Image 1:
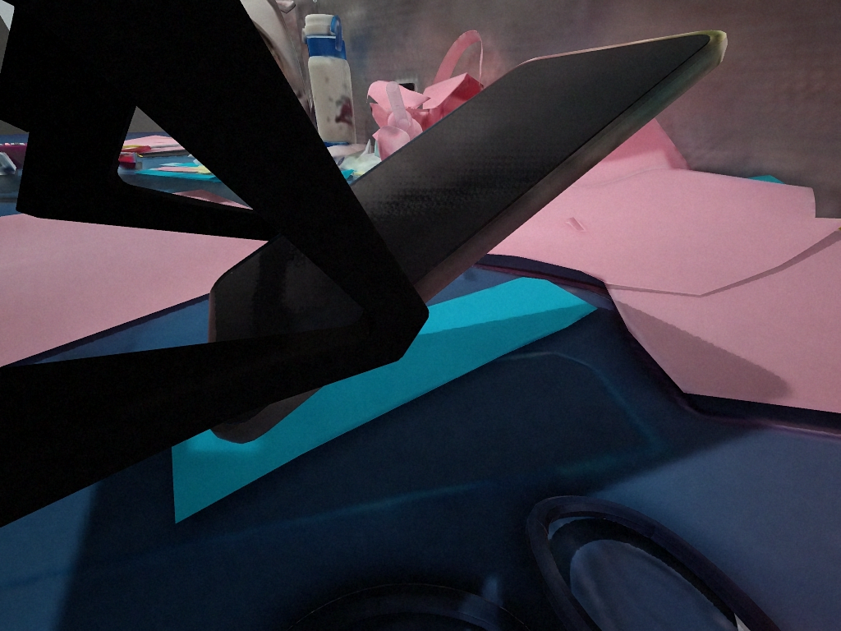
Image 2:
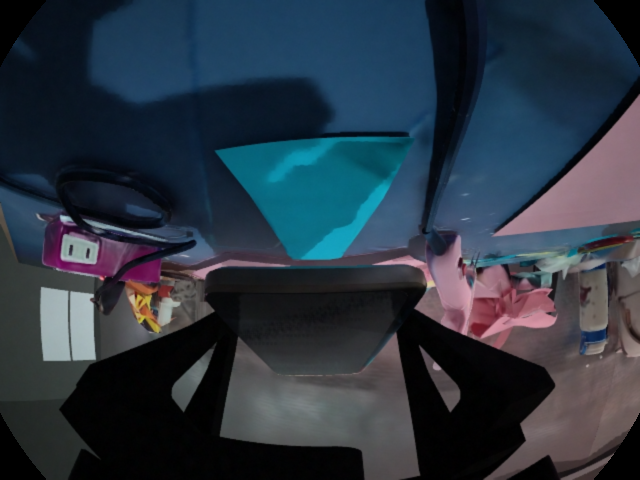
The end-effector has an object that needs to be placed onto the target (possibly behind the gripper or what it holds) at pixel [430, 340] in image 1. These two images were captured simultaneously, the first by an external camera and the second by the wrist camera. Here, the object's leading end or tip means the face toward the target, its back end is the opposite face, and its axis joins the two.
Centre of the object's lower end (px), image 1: (438, 197)
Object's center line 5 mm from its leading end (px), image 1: (433, 184)
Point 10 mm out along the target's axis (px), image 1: (431, 324)
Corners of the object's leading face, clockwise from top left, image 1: (225, 298), (527, 80), (732, 58), (239, 460)
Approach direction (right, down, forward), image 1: [-0.02, 0.81, 0.58]
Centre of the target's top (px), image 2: (316, 235)
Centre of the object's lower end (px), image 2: (317, 341)
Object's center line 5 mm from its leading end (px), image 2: (317, 349)
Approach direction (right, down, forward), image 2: [-0.01, -0.97, 0.22]
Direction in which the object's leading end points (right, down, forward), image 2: [-0.02, -0.77, 0.64]
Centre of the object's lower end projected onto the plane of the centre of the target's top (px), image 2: (316, 235)
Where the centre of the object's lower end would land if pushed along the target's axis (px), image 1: (430, 340)
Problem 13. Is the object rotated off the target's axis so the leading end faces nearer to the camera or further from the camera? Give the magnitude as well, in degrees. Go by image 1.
Further, 16°
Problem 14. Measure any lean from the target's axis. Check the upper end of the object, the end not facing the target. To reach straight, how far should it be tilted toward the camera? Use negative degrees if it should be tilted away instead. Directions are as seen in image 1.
-16°
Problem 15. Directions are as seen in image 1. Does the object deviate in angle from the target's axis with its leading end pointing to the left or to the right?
Right
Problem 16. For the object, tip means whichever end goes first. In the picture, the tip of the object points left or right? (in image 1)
right
